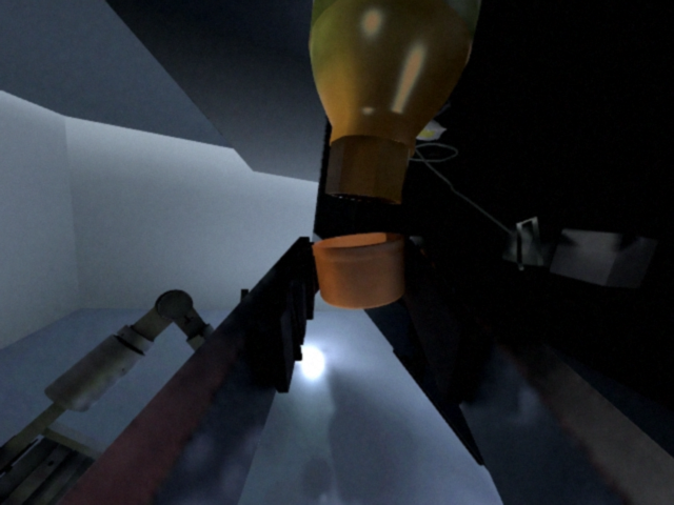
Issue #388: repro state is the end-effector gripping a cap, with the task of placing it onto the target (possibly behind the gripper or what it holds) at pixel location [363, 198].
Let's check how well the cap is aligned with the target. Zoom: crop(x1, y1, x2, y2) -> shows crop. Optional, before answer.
crop(280, 140, 450, 310)
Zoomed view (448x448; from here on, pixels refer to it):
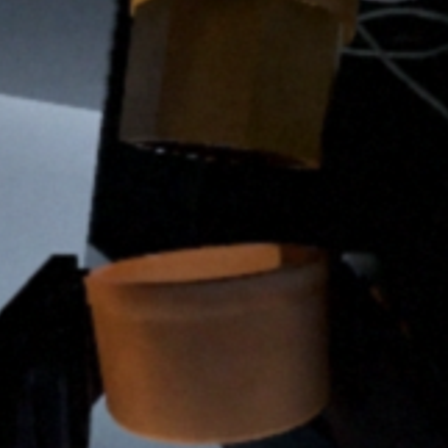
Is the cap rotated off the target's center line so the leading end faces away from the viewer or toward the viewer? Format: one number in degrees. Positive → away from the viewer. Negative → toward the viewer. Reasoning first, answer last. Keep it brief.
If it were straight, the cap would be seen about 97° from end-on
It's seen about 98° from end-on
Its back end leans 98 - 97 = 1° away from the viewer, so its leading end points toward the viewer
=> -1
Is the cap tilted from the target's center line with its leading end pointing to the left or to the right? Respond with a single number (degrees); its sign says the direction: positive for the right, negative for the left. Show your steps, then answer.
Leading end at [202, 262]
10 mm back along its center line: [209, 335]
If it were straight, that would be at [191, 335]
The difference has a component of 18.8 px to the right
At about 7.53 px/mm, that's 18.8 / 7.53 = 2.5 mm
Its back end leans asin(2.5 / 10) = 14° that way, so its leading end points to the left
=> -14
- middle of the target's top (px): [219, 154]
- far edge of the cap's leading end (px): [204, 247]
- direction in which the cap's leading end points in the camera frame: [-0.11, -0.98, -0.19]
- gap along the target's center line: 13.8 mm
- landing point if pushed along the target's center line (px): [219, 154]
